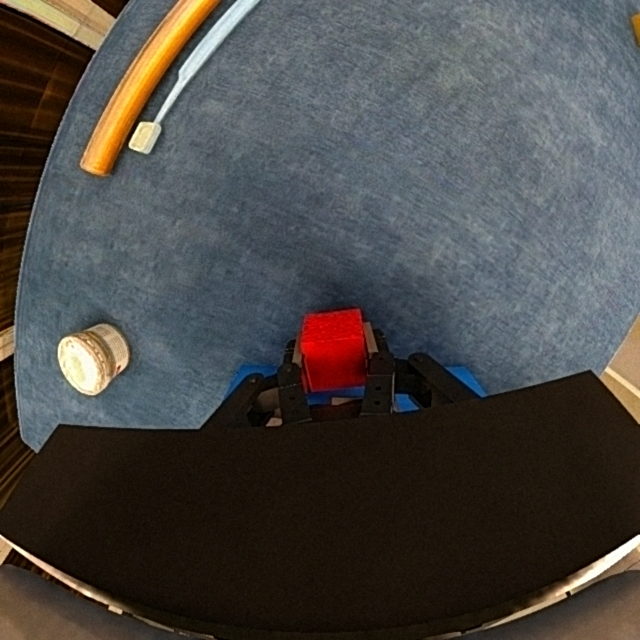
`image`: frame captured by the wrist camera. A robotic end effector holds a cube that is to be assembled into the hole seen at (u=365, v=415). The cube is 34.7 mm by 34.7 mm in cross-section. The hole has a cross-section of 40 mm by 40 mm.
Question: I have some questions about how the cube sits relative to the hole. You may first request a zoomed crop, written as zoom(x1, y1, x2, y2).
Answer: zoom(250, 260, 470, 480)
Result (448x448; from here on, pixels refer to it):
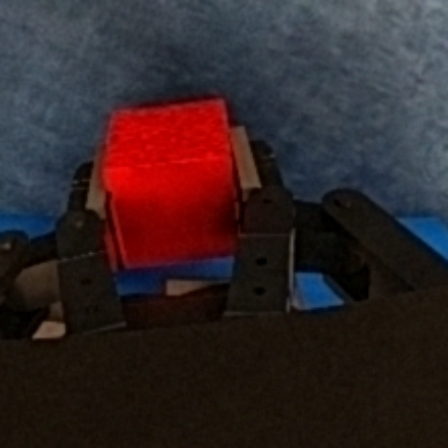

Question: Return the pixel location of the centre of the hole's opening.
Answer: [235, 317]

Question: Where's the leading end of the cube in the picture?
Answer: [182, 228]

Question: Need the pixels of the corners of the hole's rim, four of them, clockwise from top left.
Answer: [167, 280], [290, 280], [313, 359], [167, 360]

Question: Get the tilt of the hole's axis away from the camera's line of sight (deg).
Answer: 53.4

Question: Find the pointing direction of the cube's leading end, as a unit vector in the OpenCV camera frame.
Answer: [0.16, 0.88, 0.45]

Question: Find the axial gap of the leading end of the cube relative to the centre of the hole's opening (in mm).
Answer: 17

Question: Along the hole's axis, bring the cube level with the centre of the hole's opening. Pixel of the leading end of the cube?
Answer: [180, 272]

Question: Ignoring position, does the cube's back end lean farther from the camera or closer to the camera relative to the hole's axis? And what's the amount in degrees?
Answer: 8.8° closer

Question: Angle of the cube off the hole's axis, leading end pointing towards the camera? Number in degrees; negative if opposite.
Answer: -8.8

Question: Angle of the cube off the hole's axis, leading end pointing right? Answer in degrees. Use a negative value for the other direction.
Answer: +8.4

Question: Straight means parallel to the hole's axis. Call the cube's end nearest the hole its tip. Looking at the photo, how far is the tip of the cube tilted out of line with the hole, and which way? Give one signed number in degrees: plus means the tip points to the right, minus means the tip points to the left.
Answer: 8.4°

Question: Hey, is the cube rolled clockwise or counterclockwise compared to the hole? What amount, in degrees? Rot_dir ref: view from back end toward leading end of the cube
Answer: 1.3° clockwise

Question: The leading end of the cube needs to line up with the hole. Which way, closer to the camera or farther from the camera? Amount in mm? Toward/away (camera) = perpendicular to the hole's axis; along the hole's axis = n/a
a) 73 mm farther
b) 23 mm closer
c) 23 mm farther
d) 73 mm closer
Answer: b
